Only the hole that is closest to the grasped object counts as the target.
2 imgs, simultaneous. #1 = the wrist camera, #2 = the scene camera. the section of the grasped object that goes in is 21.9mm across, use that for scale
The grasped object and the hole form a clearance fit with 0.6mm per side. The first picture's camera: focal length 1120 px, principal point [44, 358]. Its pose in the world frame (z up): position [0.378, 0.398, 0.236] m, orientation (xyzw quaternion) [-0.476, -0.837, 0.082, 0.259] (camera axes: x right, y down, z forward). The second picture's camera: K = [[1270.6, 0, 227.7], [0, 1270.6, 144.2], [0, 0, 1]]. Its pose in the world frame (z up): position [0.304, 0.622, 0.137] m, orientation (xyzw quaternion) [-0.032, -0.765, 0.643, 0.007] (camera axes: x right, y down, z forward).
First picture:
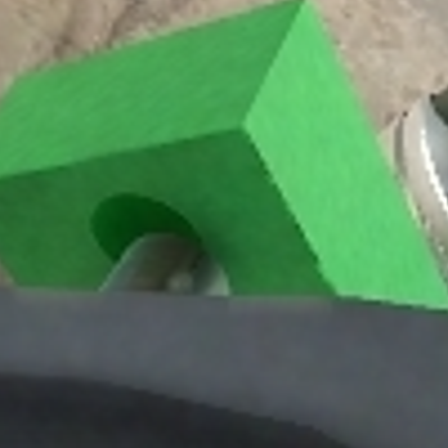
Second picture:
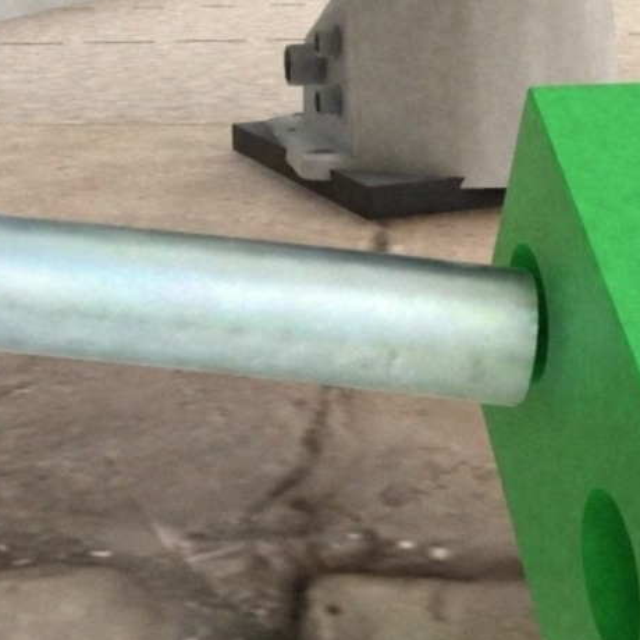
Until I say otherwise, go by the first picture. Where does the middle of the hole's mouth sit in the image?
[146, 240]
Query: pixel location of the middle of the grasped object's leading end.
[176, 279]
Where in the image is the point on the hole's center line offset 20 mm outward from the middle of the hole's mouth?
[105, 318]
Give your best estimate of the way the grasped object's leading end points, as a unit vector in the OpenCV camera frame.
[0.44, -0.65, 0.62]
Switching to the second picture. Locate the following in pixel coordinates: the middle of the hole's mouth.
[526, 313]
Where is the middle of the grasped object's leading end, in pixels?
[523, 337]
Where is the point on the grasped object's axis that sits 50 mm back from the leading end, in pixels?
[206, 305]
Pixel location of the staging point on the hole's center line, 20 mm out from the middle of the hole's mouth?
[405, 319]
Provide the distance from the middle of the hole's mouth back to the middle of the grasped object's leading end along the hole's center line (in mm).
3.0 mm
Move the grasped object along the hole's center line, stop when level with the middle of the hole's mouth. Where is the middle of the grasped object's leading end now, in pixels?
[542, 336]
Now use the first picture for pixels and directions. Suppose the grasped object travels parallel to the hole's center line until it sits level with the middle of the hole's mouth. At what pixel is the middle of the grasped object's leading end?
[182, 267]
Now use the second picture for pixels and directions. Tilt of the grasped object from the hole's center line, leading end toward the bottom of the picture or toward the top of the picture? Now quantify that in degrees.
down, 8°
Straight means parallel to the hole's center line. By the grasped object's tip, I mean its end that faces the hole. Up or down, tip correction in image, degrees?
Up 8°
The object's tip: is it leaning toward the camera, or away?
toward
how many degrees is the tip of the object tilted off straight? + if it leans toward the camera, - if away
+3°
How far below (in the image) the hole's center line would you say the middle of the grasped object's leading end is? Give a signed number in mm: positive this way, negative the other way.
3.8
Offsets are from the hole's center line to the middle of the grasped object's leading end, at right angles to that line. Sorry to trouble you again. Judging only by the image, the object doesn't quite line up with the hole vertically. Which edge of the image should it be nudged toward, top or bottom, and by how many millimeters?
Top, 3.8 mm
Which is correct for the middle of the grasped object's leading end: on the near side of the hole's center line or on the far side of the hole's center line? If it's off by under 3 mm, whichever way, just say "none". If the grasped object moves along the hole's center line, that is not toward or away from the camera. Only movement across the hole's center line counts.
near side
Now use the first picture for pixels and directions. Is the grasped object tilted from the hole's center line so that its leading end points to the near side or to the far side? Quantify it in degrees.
far side, 8°
